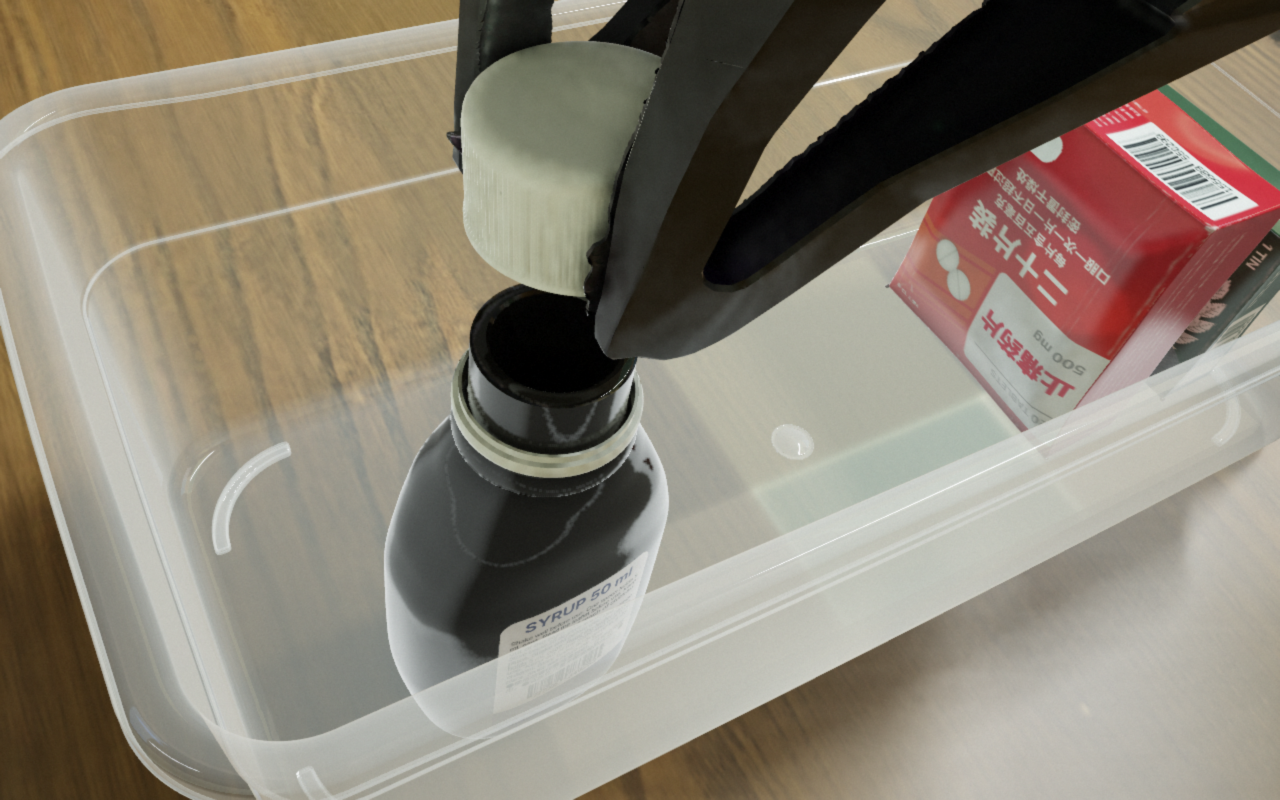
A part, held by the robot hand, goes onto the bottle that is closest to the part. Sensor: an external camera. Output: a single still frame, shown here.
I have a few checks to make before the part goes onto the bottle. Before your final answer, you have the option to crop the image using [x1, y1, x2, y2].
[370, 10, 930, 570]
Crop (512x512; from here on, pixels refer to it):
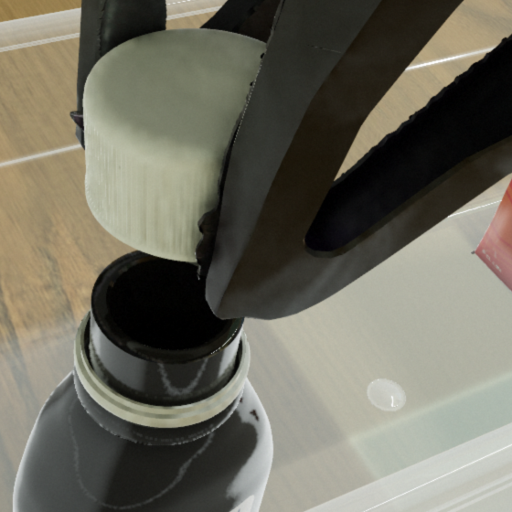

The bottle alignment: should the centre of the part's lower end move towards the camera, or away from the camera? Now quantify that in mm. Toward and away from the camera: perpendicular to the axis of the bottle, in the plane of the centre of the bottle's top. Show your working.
Bottom at (197, 188), bottle at (169, 300)
Gap along the axis ≈ 26.7 mm
Pushed straight on, it lands at (178, 315)
Its miss has a component of 13.8 px towards the camera
Scale that way ≈ 4.87 px/mm
Offset = 13.8 / 4.87 = 2.8 mm
Answer: Away, 2.8 mm

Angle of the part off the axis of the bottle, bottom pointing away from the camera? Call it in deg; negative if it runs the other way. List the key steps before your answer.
Bottom at (197, 188)
10 mm back along its center line: (199, 126)
If it were straight, that would be at (205, 130)
The difference has a component of 3.4 px away from the camera
At about 5.11 px/mm, that's 3.4 / 5.11 = 0.7 mm
Its top leans asin(0.7 / 10) = 4° that way, so its bottom points towards the camera
Answer: -4

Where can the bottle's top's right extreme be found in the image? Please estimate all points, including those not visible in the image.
(246, 311)

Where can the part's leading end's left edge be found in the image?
(86, 179)

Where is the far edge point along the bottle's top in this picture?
(177, 244)

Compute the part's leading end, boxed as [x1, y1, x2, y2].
[85, 123, 306, 264]

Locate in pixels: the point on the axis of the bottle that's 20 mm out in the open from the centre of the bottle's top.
(181, 208)

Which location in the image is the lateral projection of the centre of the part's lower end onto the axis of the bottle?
(186, 172)
